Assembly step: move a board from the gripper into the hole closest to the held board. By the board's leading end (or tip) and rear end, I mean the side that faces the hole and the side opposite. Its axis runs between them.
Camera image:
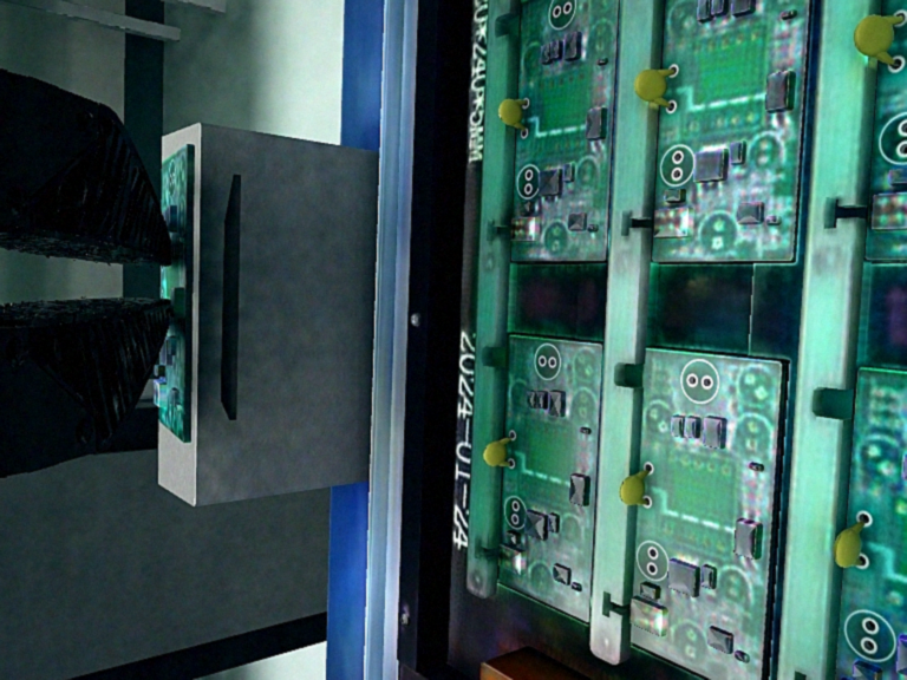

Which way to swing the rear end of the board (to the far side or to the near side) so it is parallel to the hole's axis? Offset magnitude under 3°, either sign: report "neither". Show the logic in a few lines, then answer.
Leading end at (160, 293)
30 mm back along its center line: (183, 294)
If it were straight, that would be at (204, 296)
The difference has a component of 20.3 px to the near side
At about 4.37 px/mm, that's 20.3 / 4.37 = 4.6 mm
Its rear end leans asin(4.6 / 30) = 9° that way, so its leading end points to the far side
Final answer: far side

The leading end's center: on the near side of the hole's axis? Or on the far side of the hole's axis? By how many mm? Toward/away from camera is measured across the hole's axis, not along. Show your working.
Leading end at (160, 293), hole at (230, 298)
Gap along the axis ≈ 1.9 mm
Pushed straight in, it lands at (157, 292)
Its miss has a component of 73.0 px to the near side
Scale that way ≈ 3.7 px/mm
Offset = 73.0 / 3.7 = 19.7 mm
Final answer: near side, 19.7 mm
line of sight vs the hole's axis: 23°
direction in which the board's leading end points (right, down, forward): [-0.50, -0.07, 0.86]
